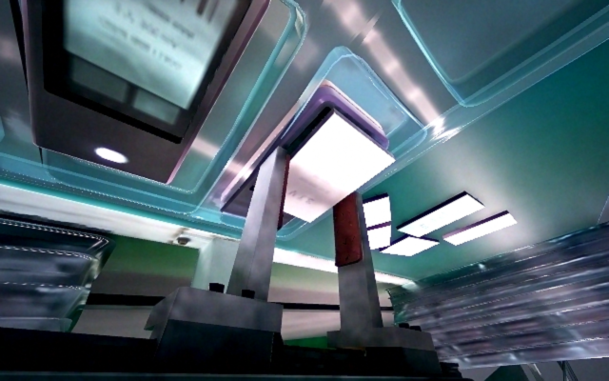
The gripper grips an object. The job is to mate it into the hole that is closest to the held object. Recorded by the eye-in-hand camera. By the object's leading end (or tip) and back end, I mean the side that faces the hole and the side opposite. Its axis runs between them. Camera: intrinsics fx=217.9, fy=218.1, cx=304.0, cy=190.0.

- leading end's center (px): (318, 175)
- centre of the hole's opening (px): (311, 169)
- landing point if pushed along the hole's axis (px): (316, 166)
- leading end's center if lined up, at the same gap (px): (313, 178)

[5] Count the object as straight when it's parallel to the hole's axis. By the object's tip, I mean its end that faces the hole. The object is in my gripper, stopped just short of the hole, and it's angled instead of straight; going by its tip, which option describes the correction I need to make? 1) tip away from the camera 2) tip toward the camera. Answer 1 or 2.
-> 2

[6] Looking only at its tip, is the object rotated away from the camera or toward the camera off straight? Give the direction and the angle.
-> Away from the camera, 6°

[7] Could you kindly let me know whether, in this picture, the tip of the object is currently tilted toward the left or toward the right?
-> The tip is tilted toward the right.

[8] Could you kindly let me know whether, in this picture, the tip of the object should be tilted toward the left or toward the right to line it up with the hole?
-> The tip should be tilted toward the left.

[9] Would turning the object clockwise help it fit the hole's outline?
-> Yes.

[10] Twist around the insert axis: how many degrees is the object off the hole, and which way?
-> 2°, counterclockwise

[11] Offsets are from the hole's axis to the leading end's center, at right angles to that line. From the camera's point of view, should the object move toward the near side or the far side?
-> Toward the far side.

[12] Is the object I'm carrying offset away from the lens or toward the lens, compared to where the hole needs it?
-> It's offset toward the lens.
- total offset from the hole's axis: 3.7 mm
